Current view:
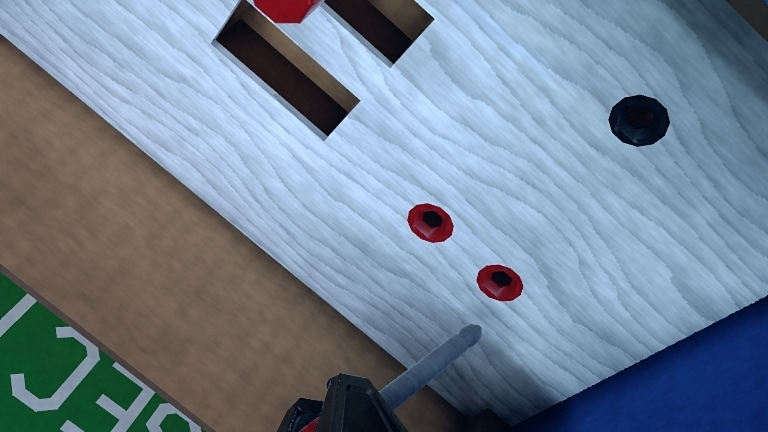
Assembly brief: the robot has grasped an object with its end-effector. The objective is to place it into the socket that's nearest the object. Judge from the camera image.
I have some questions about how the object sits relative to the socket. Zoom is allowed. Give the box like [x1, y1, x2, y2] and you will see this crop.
[290, 132, 590, 432]
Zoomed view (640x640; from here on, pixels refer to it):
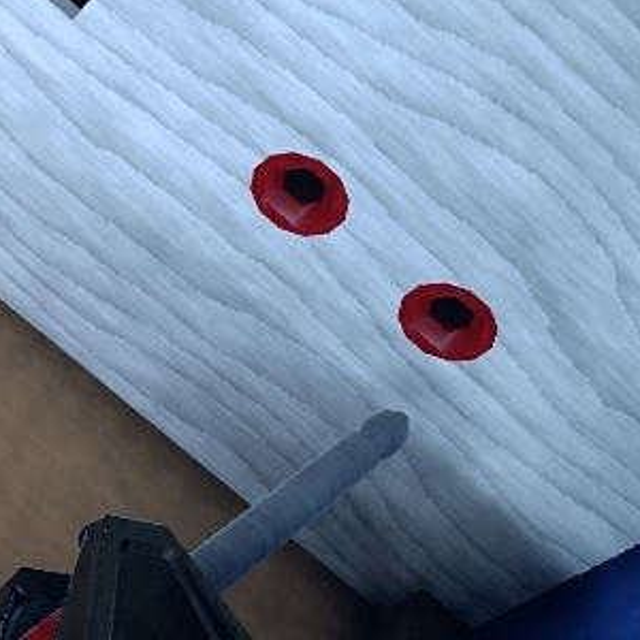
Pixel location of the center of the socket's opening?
[447, 323]
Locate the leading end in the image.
[402, 418]
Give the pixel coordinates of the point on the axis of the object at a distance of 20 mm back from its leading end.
[288, 508]
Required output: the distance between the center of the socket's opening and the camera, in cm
17.7 cm
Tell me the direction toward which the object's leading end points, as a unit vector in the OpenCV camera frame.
[0.57, -0.27, 0.77]
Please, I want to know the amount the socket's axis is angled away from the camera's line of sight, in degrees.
42 degrees
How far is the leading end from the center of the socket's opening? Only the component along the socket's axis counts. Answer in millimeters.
15.4 mm
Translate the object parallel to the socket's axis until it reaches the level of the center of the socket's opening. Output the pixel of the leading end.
[442, 315]
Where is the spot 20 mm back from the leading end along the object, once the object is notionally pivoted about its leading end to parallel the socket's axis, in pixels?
[343, 577]
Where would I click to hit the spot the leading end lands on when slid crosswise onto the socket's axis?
[409, 426]
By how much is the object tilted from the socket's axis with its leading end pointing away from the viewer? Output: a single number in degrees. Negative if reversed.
12
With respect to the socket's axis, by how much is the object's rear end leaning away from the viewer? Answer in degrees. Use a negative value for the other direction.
-12
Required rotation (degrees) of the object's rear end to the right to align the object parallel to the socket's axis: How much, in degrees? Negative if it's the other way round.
18
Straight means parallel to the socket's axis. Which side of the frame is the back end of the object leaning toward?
Left
